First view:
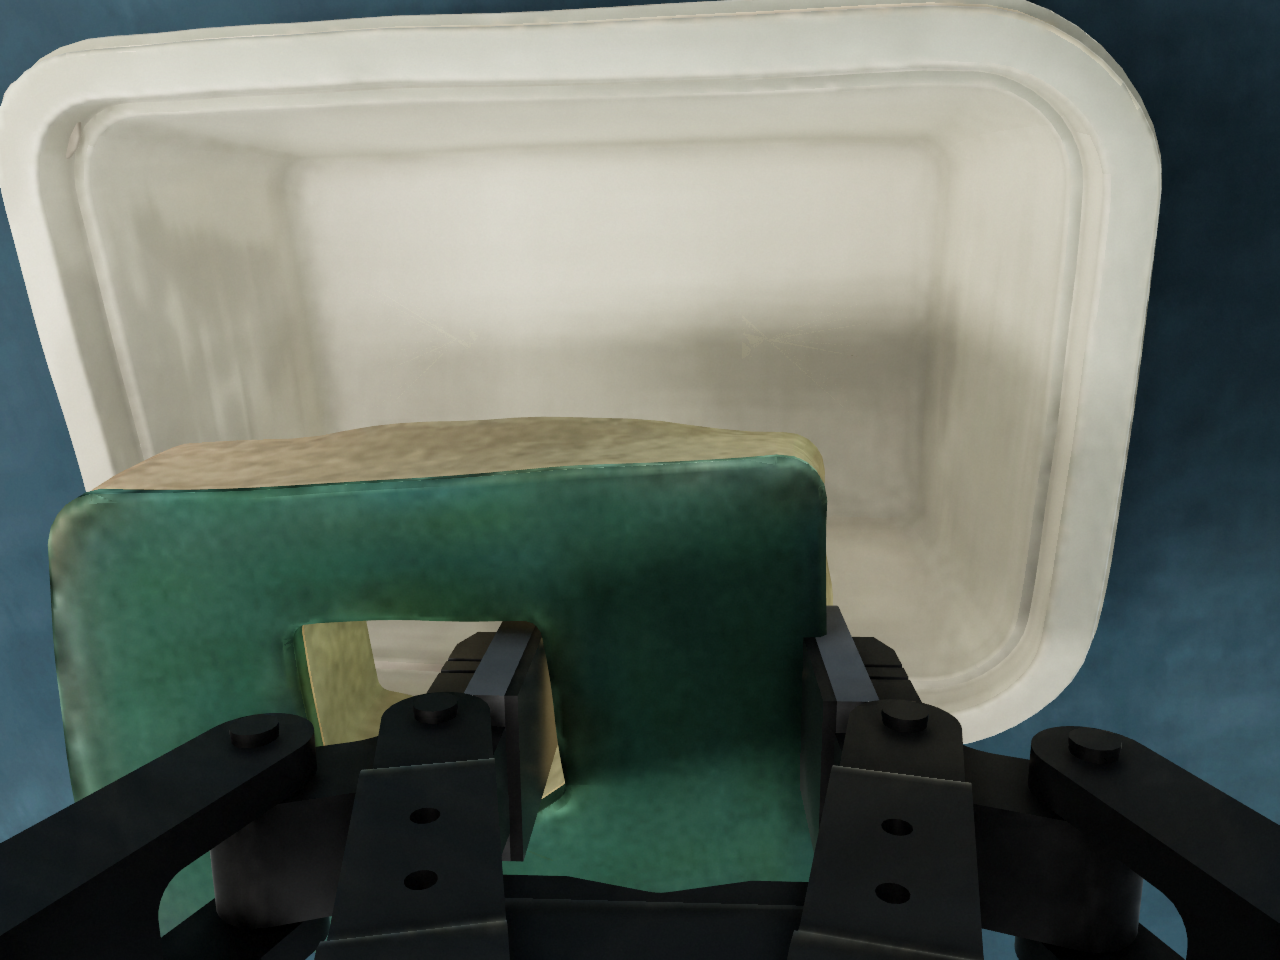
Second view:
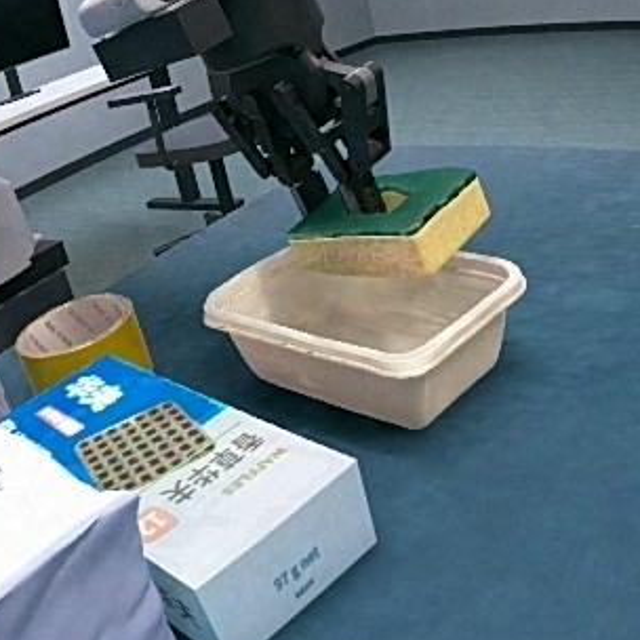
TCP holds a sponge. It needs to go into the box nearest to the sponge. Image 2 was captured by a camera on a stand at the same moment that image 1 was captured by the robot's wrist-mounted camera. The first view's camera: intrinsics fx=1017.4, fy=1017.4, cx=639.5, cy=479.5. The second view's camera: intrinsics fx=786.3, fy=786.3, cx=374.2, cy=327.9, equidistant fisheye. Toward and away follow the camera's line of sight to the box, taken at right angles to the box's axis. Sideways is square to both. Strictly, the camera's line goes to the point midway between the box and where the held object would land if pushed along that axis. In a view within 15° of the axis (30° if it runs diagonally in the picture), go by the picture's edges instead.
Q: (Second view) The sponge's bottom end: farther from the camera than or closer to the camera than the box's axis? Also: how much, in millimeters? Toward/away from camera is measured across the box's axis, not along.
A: 16.1 mm farther

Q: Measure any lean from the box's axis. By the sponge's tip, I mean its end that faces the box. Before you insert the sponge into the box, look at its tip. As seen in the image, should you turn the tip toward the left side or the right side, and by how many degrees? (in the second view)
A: The left side, 12 degrees

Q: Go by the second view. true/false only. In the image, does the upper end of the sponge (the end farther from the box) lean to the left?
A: true

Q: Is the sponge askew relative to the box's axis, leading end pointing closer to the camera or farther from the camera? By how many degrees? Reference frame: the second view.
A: 4° farther
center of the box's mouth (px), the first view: (549, 428)
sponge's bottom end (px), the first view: (494, 633)
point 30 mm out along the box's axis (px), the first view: (501, 501)
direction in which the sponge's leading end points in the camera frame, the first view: [0.05, -0.21, 0.98]
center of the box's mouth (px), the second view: (354, 287)
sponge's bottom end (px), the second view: (390, 243)
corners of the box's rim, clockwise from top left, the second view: (200, 305), (319, 236), (522, 268), (405, 361)
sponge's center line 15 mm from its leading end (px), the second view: (381, 222)
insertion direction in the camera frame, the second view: [0.18, 0.87, 0.46]
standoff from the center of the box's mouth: 17.0 mm
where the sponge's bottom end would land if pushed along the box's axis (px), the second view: (395, 268)
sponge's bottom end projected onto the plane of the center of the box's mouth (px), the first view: (520, 584)

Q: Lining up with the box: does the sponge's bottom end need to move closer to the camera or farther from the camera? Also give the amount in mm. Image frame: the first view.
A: 29.8 mm closer

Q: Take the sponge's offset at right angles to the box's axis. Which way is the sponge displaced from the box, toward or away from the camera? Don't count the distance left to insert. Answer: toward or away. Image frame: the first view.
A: away
